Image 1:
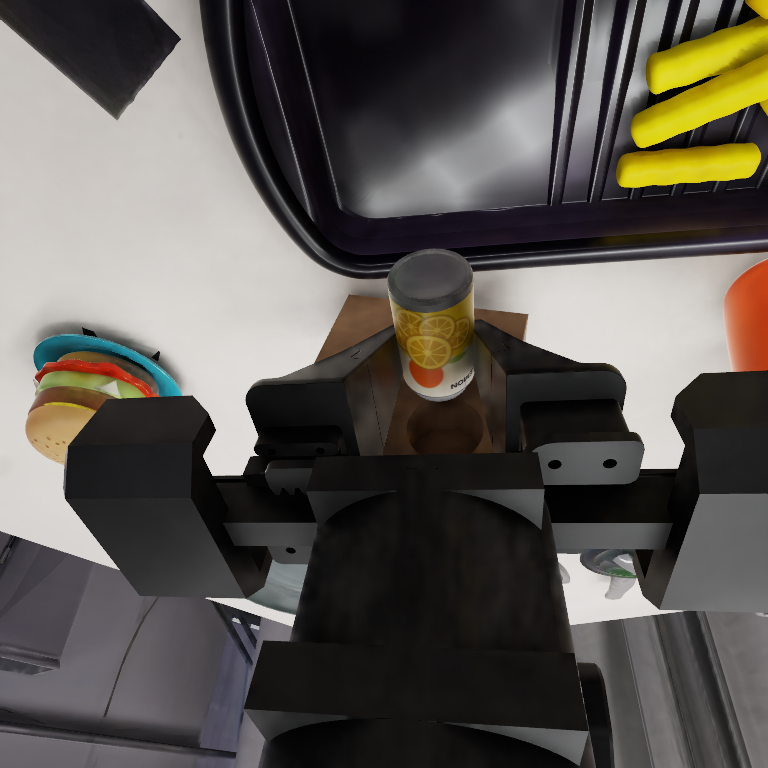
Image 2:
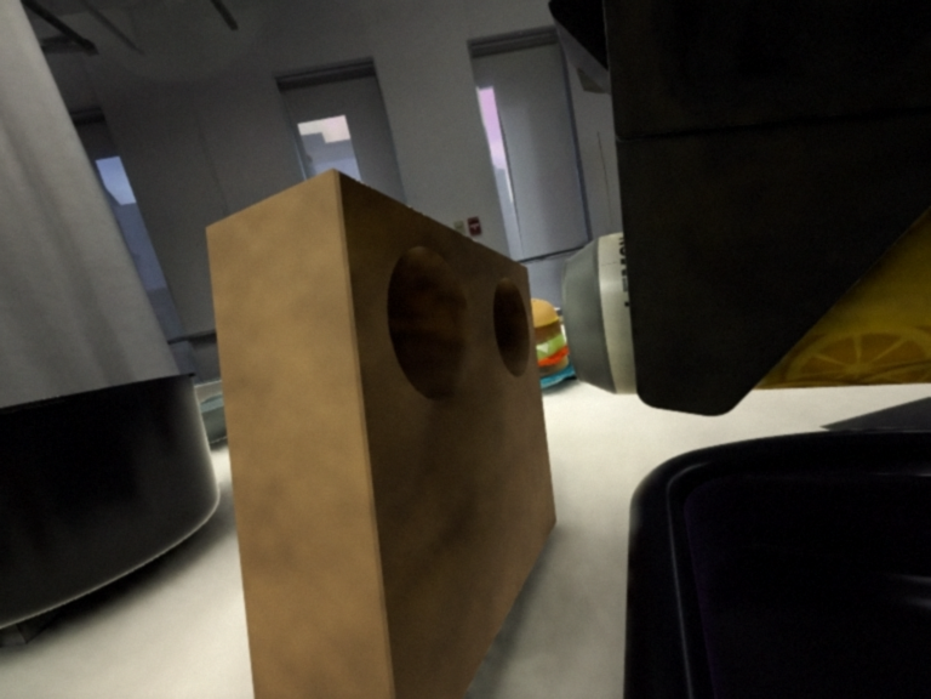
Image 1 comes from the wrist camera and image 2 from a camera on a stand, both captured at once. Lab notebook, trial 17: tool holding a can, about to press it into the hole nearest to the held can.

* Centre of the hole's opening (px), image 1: [444, 428]
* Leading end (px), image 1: [439, 378]
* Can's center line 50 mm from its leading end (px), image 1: [429, 281]
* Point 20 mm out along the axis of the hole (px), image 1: [442, 400]
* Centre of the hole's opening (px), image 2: [437, 324]
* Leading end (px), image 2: [575, 321]
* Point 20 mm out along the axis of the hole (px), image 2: [522, 310]
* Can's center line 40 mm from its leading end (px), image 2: [865, 282]
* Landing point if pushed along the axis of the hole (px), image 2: [442, 339]
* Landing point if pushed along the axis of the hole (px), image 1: [442, 421]

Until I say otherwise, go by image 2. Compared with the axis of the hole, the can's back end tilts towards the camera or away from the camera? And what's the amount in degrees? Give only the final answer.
Away, 0.9°

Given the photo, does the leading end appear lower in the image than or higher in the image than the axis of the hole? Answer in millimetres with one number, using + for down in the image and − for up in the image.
4

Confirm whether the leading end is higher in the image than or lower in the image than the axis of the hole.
Lower

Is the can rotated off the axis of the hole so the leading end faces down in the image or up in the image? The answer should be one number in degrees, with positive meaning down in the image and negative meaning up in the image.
-0.3

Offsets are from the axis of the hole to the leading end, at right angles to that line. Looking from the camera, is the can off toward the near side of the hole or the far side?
Far side
